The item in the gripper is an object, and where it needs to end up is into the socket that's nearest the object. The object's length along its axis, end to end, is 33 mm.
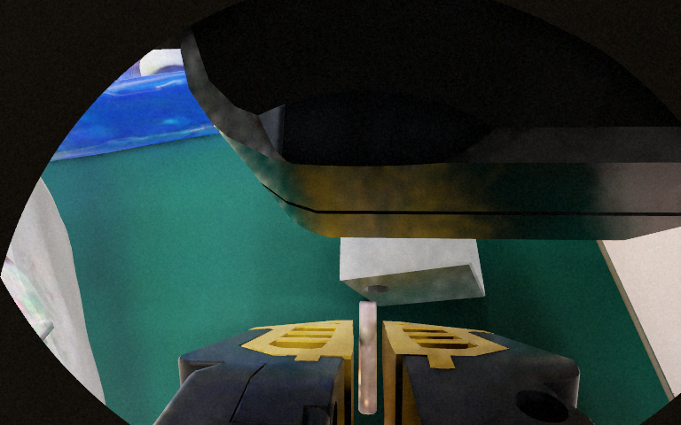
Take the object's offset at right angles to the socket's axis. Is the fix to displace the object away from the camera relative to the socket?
No

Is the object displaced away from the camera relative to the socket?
Yes

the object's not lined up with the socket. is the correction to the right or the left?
to the right

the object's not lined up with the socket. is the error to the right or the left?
to the left

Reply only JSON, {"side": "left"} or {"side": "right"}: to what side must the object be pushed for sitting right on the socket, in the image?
{"side": "right"}

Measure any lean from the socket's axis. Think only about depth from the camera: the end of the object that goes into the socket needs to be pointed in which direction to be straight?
Away from the camera
